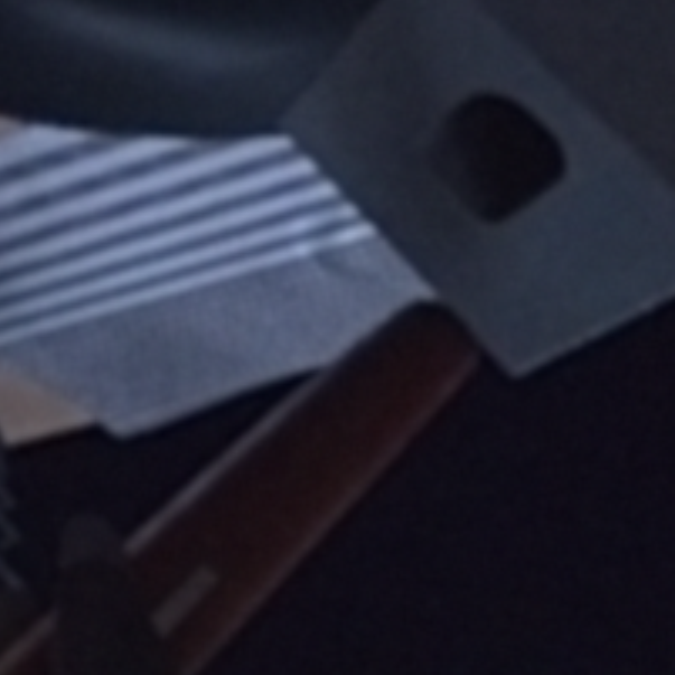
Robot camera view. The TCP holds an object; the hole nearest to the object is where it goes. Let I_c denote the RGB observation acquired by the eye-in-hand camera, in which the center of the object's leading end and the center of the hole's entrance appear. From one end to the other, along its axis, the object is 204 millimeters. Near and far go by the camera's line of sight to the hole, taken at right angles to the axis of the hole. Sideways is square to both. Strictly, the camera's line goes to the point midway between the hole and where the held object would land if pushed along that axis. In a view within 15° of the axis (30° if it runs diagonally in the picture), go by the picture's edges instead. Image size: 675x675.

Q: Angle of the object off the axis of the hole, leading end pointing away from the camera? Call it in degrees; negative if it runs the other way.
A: 22

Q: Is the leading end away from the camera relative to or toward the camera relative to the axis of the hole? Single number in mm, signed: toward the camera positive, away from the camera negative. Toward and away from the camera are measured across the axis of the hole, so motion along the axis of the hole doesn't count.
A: -25

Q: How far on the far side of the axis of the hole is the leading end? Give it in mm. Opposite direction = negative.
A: 25
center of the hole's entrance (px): (490, 155)
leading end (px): (420, 346)
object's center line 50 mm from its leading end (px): (215, 548)
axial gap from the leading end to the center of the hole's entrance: 9 mm
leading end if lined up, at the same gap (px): (443, 198)
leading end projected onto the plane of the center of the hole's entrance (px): (463, 304)
